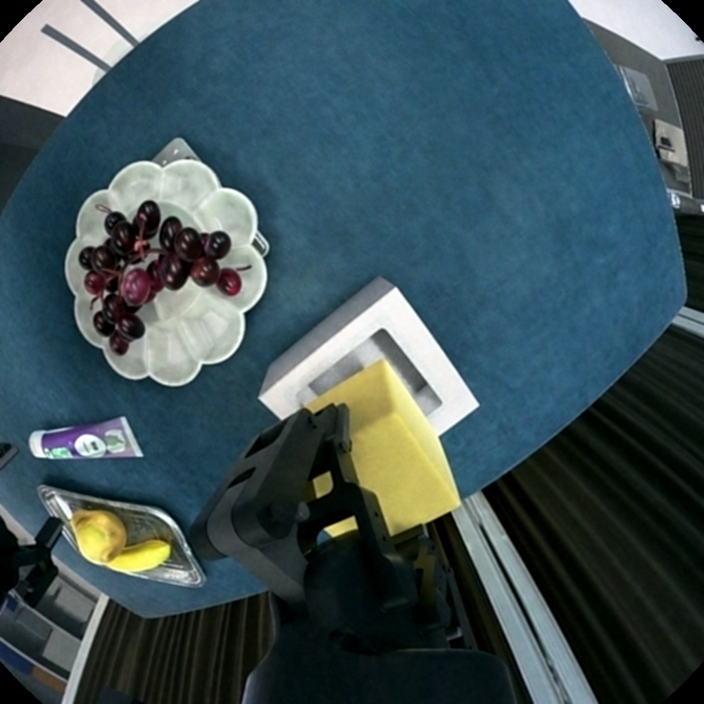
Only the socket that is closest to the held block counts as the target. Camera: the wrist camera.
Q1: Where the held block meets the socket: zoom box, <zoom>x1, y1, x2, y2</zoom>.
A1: <zoom>190, 280, 490, 580</zoom>
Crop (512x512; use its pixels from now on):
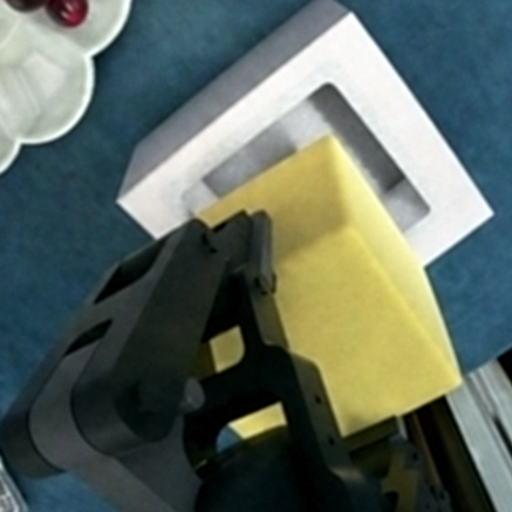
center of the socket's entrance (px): x=310, y=205
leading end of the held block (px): x=302, y=246
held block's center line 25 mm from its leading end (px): x=303, y=282
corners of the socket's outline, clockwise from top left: x=176, y=197, x=329, y=77, x=433, y=211, x=294, y=309
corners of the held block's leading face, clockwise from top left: x=178, y=223, x=329, y=129, x=422, y=264, x=280, y=340
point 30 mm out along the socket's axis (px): x=323, y=246
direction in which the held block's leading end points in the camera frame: [0.03, -0.31, 0.95]
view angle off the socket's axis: 30°
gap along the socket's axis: 10.4 mm
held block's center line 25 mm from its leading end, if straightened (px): x=312, y=284
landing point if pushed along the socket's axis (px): x=299, y=233
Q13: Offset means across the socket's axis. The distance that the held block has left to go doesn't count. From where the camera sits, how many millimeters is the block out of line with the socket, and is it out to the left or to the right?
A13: 7.5 mm, to the left
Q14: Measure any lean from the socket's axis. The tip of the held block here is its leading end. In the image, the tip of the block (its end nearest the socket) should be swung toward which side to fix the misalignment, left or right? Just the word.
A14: left
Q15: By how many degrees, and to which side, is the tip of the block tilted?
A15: 7° to the right
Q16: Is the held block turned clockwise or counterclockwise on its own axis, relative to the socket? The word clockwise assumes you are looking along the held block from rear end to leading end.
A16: clockwise
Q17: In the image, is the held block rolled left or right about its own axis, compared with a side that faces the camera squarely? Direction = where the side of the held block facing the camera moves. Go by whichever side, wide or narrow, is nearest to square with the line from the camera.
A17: left
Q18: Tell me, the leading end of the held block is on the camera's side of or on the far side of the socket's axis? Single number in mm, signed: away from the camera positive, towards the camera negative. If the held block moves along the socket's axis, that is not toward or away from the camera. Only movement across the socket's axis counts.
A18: 11.0
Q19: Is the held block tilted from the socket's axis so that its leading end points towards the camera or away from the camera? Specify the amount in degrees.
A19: 4° away
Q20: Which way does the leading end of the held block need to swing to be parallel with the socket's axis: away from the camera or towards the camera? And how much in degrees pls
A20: 4° towards
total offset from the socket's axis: 13.3 mm
